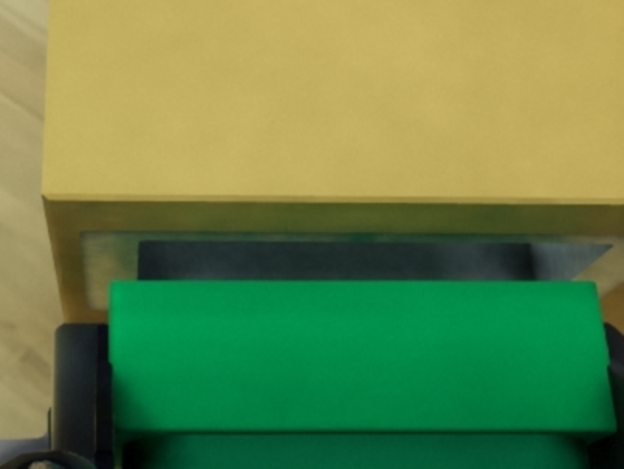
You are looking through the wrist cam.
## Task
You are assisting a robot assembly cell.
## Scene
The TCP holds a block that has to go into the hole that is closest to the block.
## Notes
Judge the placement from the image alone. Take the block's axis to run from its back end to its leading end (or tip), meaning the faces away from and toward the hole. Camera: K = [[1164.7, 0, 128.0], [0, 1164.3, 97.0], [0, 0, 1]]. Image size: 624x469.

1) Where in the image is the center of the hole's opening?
[355, 276]
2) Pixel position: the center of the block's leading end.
[333, 312]
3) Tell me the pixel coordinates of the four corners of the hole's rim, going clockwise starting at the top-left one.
[138, 240], [616, 243], [538, 306], [136, 303]
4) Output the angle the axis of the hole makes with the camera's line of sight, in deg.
74
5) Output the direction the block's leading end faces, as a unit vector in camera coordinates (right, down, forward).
[0.00, -0.90, 0.43]
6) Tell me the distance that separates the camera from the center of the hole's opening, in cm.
17.6 cm
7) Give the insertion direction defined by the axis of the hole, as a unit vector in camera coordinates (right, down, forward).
[0.01, -0.90, 0.43]
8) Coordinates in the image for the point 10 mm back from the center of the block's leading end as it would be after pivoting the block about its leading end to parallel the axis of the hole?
[338, 383]
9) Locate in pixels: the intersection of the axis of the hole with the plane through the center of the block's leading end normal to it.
[359, 320]
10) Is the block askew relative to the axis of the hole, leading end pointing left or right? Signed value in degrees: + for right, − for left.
-1
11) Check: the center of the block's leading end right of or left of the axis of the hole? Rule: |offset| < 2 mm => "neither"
left
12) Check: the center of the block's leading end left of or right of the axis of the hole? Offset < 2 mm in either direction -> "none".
left
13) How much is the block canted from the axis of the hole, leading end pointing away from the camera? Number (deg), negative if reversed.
0
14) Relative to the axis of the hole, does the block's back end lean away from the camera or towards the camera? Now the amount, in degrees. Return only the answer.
0°
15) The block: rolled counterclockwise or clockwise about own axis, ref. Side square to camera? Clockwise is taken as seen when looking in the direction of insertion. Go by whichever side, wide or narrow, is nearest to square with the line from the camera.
clockwise
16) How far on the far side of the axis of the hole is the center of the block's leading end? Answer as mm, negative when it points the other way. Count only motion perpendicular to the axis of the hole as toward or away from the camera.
-5
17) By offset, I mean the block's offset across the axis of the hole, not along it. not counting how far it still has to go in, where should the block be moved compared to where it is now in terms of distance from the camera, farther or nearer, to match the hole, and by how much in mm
farther, 5 mm
